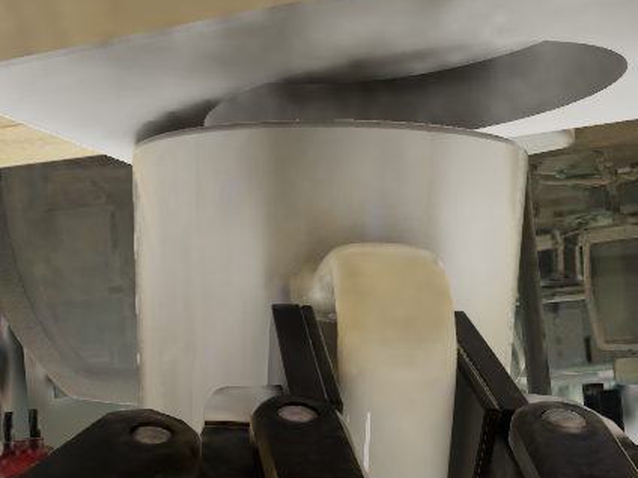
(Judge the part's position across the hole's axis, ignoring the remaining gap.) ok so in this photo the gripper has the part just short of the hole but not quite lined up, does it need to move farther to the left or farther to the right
farther to the right
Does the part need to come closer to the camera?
Yes.
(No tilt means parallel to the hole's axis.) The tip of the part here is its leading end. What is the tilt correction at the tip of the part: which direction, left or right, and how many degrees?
Left, 7°
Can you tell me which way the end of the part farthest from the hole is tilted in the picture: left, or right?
Left
